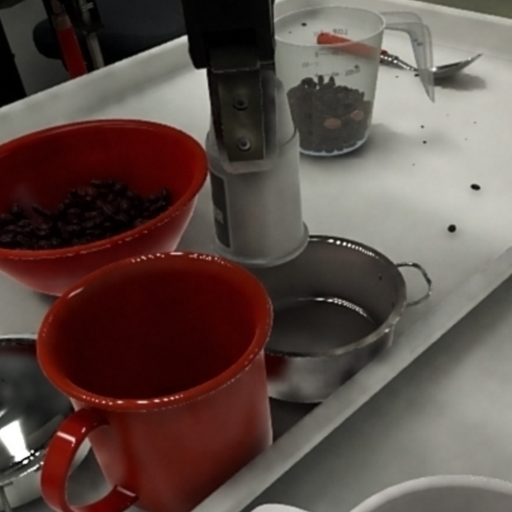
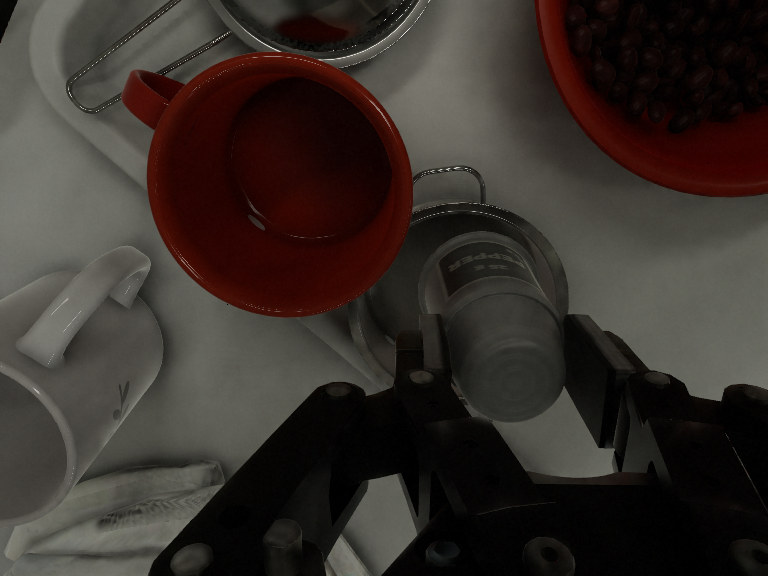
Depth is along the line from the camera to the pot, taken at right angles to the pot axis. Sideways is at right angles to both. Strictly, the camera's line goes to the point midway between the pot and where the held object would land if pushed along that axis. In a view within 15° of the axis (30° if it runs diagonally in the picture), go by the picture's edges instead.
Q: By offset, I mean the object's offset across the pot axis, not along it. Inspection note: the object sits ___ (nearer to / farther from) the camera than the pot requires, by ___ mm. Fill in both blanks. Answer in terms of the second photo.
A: Nearer to, 18.7 mm

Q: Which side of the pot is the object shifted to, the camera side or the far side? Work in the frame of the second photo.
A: The camera side, 18.7 mm.

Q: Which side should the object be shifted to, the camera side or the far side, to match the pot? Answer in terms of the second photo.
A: The far side, 18.7 mm.

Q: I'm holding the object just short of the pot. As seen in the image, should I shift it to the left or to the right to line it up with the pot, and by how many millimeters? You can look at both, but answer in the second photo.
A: To the left, 10.7 mm
